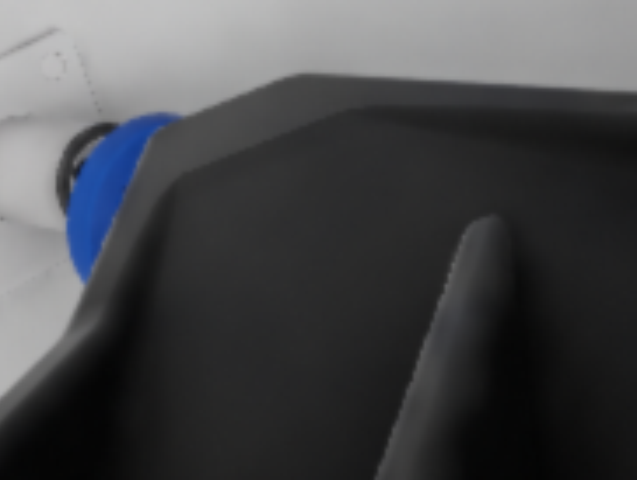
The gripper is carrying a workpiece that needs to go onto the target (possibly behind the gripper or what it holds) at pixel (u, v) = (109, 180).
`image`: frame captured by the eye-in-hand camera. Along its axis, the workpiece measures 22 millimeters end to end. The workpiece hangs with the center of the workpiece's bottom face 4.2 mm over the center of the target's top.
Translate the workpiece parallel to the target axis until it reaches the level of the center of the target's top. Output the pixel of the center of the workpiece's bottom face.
(122, 208)
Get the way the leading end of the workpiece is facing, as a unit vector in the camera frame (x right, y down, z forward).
[-0.55, -0.04, 0.83]
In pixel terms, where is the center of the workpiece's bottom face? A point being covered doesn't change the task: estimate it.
(151, 212)
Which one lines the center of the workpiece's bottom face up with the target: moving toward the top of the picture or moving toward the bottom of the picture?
Up
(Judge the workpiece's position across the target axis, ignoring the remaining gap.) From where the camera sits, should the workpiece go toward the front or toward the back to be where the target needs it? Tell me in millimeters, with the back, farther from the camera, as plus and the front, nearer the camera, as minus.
-1.4 mm
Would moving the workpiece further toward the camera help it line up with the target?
Yes
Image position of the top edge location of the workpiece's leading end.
(172, 112)
